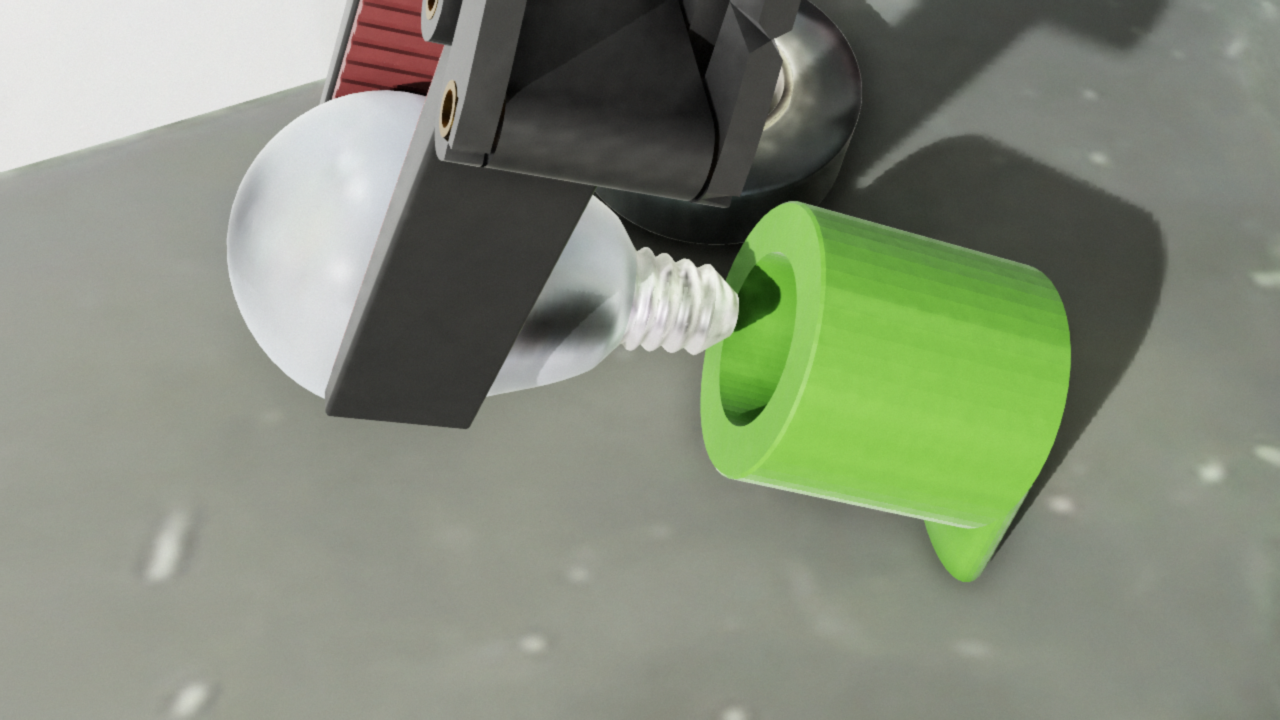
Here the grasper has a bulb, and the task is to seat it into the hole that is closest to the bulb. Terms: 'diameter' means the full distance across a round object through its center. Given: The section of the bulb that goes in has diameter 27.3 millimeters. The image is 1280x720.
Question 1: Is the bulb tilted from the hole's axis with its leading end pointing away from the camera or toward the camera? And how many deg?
Toward, 3°

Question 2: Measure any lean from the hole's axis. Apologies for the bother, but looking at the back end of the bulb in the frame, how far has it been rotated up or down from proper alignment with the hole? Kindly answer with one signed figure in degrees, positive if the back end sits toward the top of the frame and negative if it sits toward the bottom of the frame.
-4°

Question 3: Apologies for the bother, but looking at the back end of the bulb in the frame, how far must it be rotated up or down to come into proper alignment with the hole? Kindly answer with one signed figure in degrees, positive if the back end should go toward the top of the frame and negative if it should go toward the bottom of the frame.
+4°

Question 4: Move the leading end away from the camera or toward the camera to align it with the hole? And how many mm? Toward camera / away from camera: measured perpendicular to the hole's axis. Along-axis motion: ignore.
Toward, 2.9 mm

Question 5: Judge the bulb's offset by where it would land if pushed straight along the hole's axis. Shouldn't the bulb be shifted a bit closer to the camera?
Yes
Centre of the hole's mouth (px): (756, 338)
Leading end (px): (737, 315)
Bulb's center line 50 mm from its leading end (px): (458, 265)
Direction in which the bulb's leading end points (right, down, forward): [0.96, 0.16, 0.24]
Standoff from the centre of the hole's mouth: 3.4 mm
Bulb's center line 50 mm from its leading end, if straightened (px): (464, 248)
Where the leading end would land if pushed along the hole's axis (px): (754, 320)
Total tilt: 5°
